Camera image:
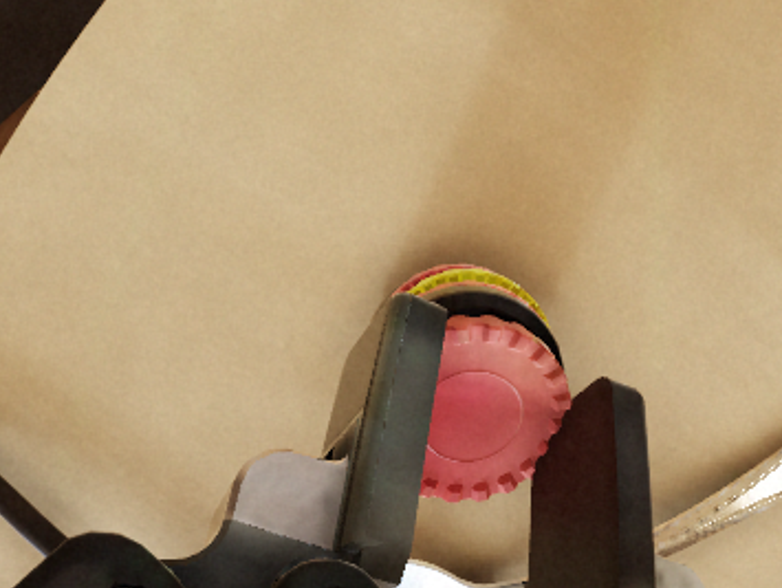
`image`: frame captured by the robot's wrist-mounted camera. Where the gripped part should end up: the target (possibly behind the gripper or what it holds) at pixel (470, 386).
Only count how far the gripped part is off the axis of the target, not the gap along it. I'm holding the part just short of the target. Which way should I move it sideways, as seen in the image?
Right.
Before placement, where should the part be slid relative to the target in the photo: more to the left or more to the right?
It should be slid more to the right.
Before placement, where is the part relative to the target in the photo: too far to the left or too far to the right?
It's too far to the left.
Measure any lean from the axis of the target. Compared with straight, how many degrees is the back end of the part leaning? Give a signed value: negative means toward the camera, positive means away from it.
+10°
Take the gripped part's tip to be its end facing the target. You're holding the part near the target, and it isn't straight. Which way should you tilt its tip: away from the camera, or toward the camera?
away
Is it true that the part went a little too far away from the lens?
Yes
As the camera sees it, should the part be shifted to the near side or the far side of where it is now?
the near side
